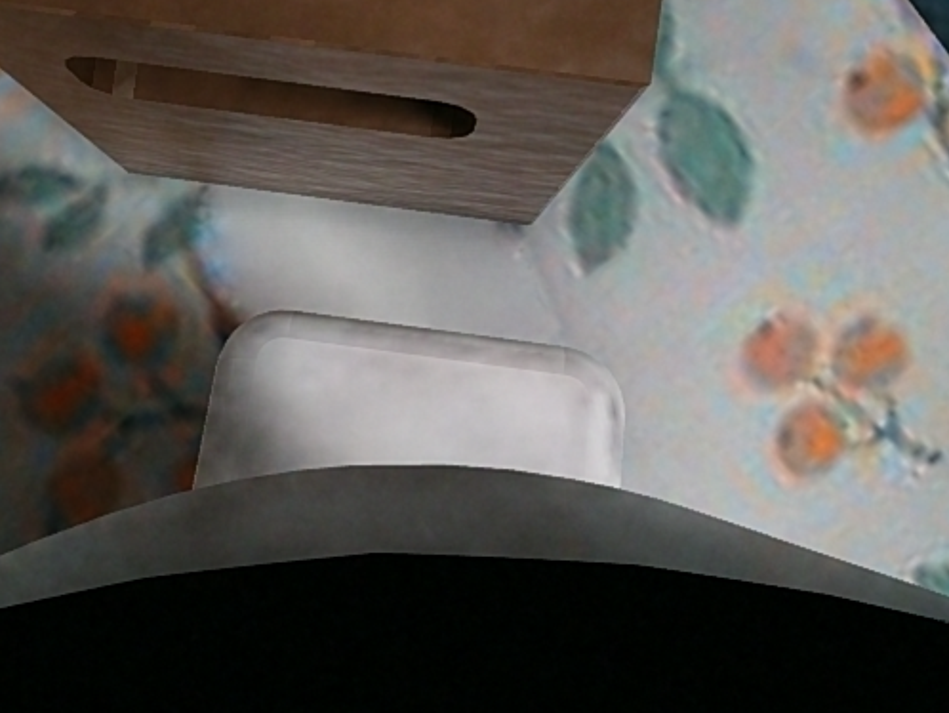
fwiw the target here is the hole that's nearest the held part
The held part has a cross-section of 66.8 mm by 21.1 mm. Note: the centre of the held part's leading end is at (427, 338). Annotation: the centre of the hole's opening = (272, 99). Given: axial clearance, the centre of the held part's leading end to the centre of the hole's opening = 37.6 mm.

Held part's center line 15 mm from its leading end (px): (417, 422)
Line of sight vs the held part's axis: 68 degrees
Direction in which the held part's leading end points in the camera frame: [0.14, -0.93, 0.34]
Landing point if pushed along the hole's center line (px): (457, 118)
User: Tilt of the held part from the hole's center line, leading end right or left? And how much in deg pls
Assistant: Right, 1 degree
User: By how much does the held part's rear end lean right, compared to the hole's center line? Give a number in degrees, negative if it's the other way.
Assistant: -1
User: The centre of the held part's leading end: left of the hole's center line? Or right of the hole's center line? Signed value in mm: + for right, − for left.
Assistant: 32
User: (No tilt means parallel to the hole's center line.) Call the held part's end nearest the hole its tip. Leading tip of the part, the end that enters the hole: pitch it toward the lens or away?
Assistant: Toward the lens
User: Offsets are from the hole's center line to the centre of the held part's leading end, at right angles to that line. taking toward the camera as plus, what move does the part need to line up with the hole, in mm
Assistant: -5 mm
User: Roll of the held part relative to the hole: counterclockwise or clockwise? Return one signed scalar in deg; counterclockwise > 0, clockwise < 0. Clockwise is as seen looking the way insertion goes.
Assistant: -1
